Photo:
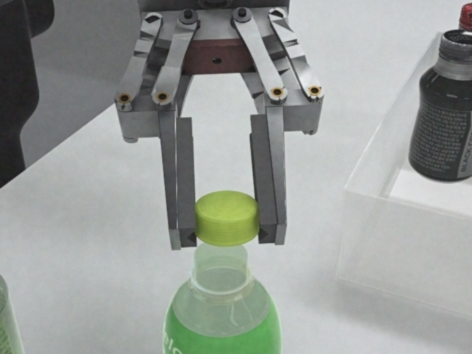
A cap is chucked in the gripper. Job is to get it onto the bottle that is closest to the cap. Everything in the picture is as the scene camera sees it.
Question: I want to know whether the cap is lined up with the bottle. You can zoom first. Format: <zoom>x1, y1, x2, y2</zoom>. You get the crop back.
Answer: <zoom>150, 180, 270, 300</zoom>
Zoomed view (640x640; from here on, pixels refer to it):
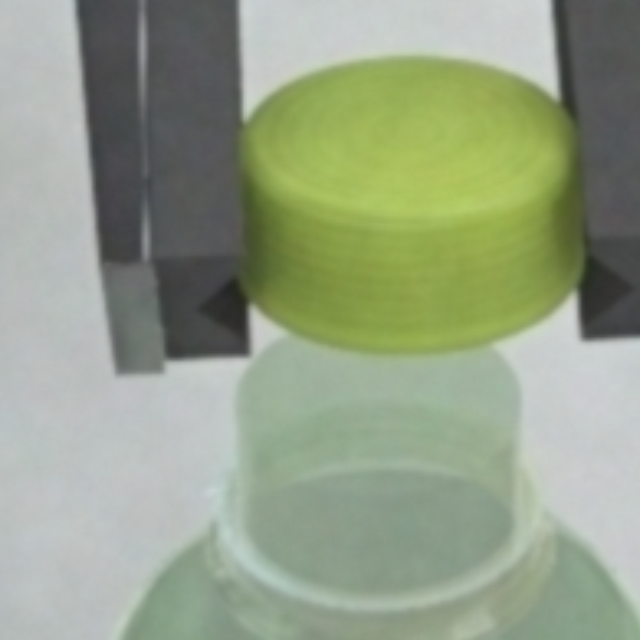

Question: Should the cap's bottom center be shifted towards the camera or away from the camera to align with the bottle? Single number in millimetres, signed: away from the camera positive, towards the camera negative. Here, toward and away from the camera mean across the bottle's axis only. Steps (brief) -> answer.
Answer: Bottom at (410, 259), bottle at (378, 400)
Gap along the axis ≈ 14.2 mm
Pushed straight on, it lands at (411, 387)
Its miss has a component of 12.6 px away from the camera
Scale that way ≈ 7.1 px/mm
Offset = 12.6 / 7.1 = 1.8 mm
=> -1.8

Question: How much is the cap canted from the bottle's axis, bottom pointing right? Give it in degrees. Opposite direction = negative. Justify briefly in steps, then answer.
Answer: Bottom at (410, 259)
10 mm back along its center line: (407, 161)
If it were straight, that would be at (408, 166)
The difference has a component of 1.1 px left
At about 11.62 px/mm, that's 1.1 / 11.62 = 0.1 mm
Its upper end leans asin(0.1 / 10) = 1° that way, so its bottom points right
=> 1

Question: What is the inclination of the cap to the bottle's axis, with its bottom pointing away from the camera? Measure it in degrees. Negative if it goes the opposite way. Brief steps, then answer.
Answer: Bottom at (410, 259)
10 mm back along its center line: (407, 161)
If it were straight, that would be at (408, 166)
The difference has a component of 6.1 px away from the camera
At about 6.77 px/mm, that's 6.1 / 6.77 = 0.9 mm
Its upper end leans asin(0.9 / 10) = 5° that way, so its bottom points towards the camera
=> -5
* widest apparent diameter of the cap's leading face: 349 px
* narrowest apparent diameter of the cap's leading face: 185 px
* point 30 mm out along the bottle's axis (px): (373, 123)
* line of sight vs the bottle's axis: 51°
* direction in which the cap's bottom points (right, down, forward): [0.01, 0.89, 0.47]
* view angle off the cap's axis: 58°
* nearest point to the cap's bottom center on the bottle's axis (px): (375, 272)
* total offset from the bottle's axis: 3.5 mm
